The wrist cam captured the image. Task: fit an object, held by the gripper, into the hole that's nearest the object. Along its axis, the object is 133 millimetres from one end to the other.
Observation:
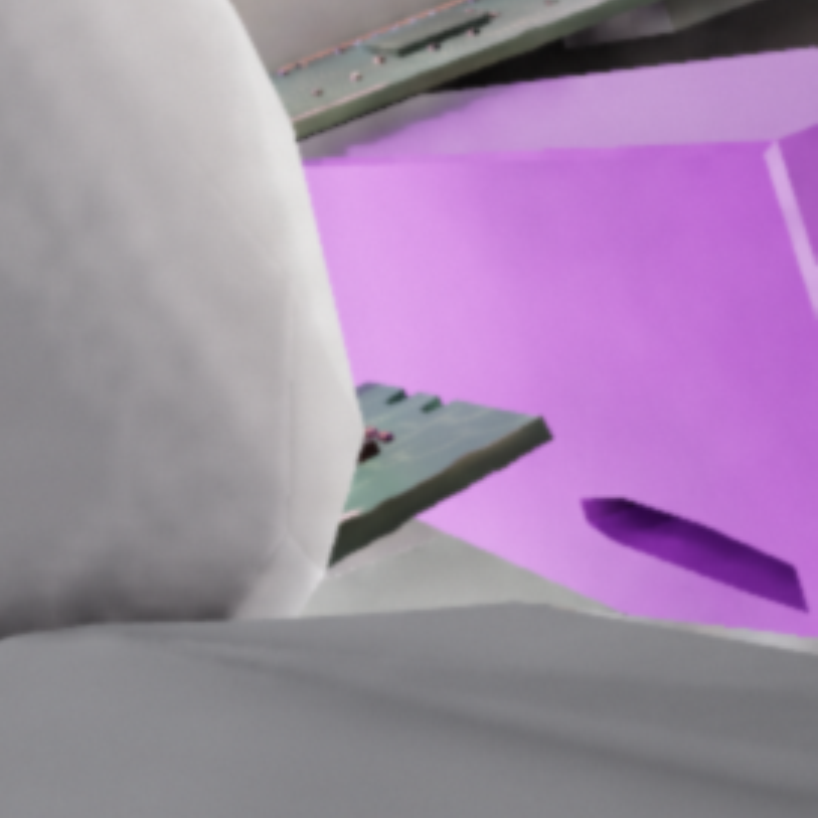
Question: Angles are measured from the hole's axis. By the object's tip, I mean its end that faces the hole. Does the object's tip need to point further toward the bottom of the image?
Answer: Yes
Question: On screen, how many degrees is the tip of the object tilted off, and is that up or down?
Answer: 9°, up
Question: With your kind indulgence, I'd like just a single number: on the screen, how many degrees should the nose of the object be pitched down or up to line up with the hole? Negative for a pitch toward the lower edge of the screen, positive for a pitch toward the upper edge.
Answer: -9°
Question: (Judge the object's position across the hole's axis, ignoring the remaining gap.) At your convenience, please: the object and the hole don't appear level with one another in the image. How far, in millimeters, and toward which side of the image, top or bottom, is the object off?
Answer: Toward the top, 14.6 mm
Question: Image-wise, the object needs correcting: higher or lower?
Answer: Lower
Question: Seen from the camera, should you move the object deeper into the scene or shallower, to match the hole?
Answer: Deeper
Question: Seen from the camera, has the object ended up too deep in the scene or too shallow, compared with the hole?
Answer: Too shallow
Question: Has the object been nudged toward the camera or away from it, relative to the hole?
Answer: Toward it
